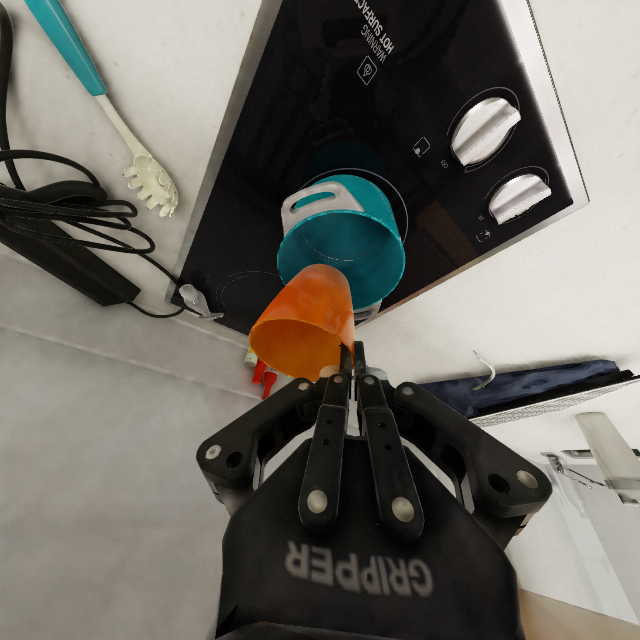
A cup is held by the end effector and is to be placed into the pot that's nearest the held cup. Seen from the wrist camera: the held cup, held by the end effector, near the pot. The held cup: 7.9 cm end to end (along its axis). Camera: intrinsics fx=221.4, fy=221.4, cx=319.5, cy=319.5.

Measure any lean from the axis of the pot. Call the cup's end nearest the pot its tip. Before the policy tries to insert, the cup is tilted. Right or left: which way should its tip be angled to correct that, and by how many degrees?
Left, 8 degrees
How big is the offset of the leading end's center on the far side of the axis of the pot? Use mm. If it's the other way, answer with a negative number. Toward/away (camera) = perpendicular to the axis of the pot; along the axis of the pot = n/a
14.1
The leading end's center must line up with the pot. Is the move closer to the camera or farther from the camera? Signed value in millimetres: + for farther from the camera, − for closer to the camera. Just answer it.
-14.1
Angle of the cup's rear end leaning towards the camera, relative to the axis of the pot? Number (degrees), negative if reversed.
5
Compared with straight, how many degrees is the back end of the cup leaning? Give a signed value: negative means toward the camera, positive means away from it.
-5°
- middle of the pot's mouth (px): x=339, y=272
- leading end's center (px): x=323, y=286
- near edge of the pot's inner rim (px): x=345, y=212
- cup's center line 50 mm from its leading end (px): x=309, y=325
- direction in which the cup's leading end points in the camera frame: [0.22, -0.73, 0.65]
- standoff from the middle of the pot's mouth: 5.1 mm
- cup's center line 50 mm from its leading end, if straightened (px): x=318, y=329
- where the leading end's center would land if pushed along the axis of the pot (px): x=323, y=282
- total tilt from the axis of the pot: 9 degrees
